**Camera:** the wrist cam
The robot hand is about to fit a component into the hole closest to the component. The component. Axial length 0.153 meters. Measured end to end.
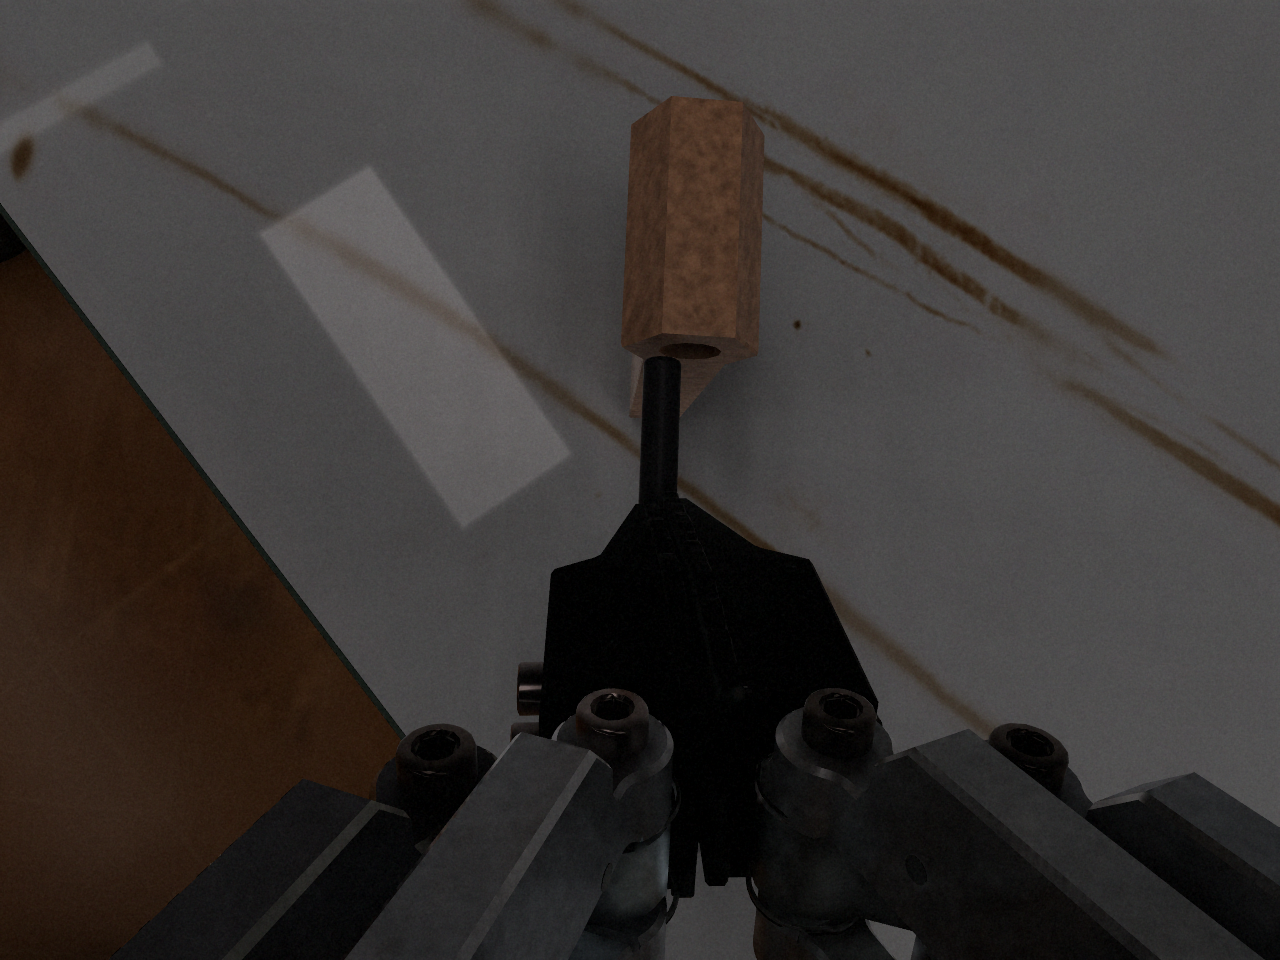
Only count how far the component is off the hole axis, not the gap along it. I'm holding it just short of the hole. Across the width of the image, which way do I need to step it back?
To the right.
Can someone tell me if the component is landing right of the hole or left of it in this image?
It's landing left of it.
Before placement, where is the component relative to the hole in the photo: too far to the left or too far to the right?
It's too far to the left.
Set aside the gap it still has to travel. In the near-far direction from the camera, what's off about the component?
It's too near the camera.
